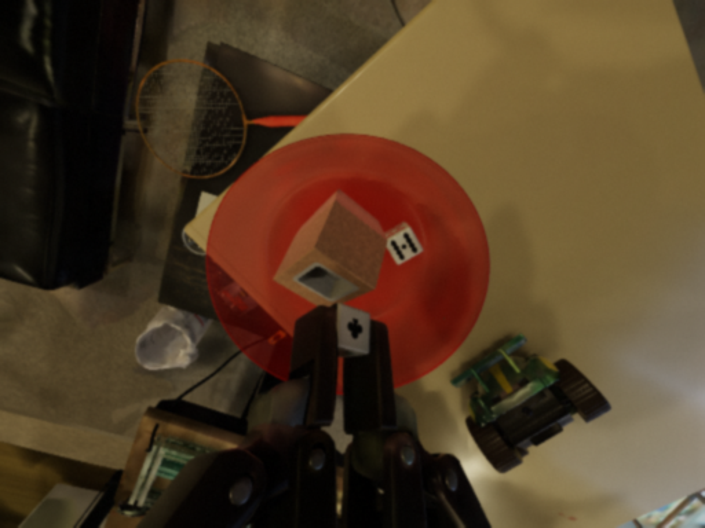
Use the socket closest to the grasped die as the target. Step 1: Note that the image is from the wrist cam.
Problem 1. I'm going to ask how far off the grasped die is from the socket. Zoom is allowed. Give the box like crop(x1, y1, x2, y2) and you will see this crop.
crop(220, 200, 400, 380)
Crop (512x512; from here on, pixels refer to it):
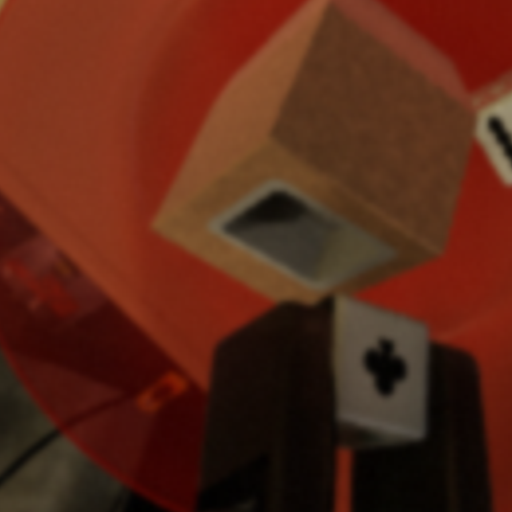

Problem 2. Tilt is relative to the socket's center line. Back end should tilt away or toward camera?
toward

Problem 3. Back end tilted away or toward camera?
away

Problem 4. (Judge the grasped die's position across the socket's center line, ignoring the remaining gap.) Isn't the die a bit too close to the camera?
No

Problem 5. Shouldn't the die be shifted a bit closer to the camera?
Yes

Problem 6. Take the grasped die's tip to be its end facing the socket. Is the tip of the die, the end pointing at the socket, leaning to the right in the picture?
No

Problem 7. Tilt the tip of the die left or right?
Right

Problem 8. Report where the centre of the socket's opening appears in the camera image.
[299, 239]

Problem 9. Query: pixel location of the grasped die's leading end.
[348, 317]

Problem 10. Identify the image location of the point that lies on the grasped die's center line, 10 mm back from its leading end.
[341, 390]

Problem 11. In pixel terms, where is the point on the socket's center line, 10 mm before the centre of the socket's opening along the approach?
[275, 300]

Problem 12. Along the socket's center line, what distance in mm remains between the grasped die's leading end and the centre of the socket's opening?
7.8 mm

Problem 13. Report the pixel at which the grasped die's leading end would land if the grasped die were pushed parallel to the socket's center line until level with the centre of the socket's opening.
[363, 270]

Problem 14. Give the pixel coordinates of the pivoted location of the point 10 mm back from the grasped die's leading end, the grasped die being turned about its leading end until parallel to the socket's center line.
[327, 383]
